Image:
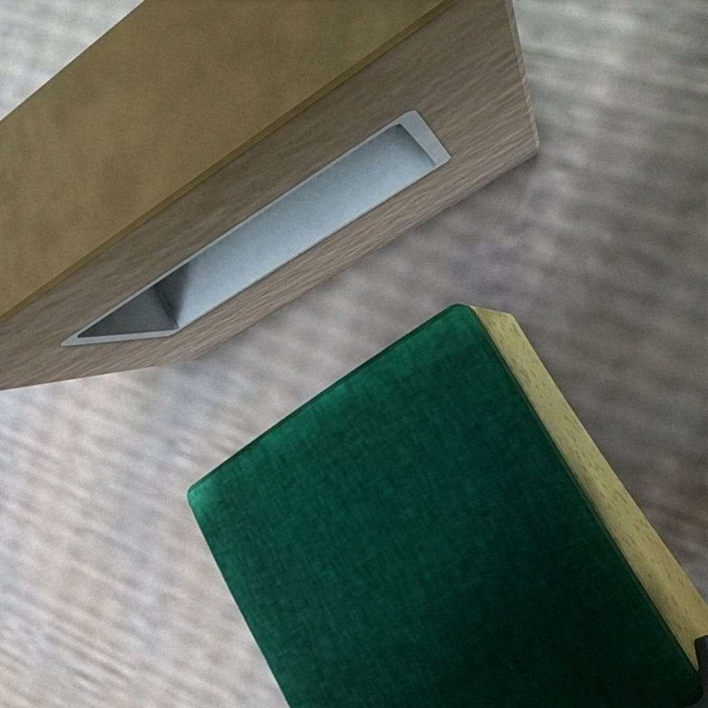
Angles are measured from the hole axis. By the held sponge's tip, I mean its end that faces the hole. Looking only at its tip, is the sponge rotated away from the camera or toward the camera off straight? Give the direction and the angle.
Away from the camera, 11°
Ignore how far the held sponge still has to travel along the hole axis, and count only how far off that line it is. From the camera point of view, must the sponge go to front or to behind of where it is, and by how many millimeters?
To front, 1.6 mm
